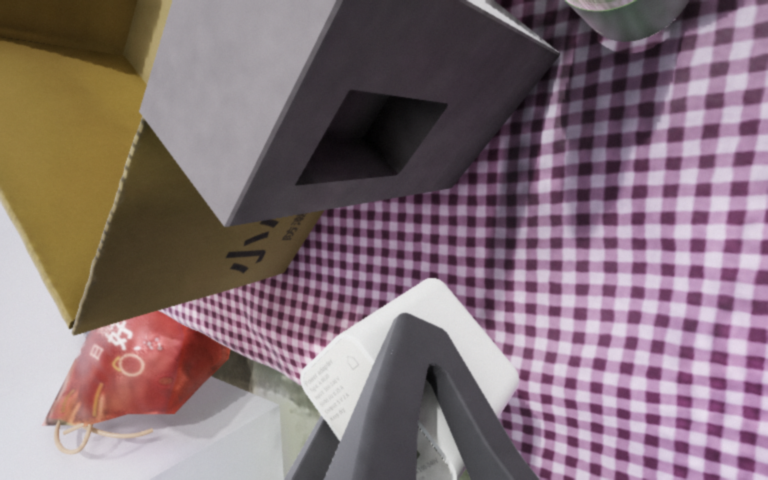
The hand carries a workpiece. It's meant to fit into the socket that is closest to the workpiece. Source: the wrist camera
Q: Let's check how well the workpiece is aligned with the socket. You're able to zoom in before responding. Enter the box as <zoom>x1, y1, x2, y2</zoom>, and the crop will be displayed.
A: <zoom>90, 10, 560, 480</zoom>
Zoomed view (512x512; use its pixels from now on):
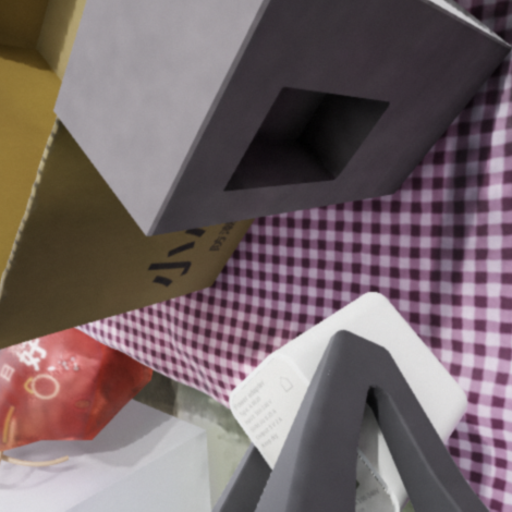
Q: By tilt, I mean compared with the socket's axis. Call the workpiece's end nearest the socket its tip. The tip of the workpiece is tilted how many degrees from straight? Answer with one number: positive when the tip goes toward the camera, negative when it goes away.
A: +6°
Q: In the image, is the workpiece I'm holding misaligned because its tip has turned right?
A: Yes
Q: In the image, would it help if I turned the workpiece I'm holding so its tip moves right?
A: No
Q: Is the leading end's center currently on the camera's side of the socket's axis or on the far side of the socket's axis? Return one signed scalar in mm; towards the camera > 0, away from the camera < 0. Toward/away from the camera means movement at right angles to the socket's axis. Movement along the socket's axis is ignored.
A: -16
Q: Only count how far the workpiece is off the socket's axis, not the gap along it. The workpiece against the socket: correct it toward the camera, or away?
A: toward the camera
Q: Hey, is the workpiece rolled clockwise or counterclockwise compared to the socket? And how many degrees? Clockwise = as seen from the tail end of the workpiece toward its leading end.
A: Counterclockwise, 1°
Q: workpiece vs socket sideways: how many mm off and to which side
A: 33 mm, left
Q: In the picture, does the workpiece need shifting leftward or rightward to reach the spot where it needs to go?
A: It needs shifting rightward.
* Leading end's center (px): [305, 337]
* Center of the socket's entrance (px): [314, 142]
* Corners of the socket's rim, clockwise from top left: [282, 86], [391, 102], [335, 179], [222, 191]
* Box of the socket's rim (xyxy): [222, 86, 391, 191]
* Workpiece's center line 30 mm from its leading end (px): [382, 435]
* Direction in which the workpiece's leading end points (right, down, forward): [-0.62, -0.76, 0.20]
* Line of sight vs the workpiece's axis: 85°
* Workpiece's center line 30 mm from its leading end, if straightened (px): [384, 435]
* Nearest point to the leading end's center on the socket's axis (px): [402, 234]
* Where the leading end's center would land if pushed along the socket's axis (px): [234, 249]
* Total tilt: 6°
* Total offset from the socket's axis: 37 mm
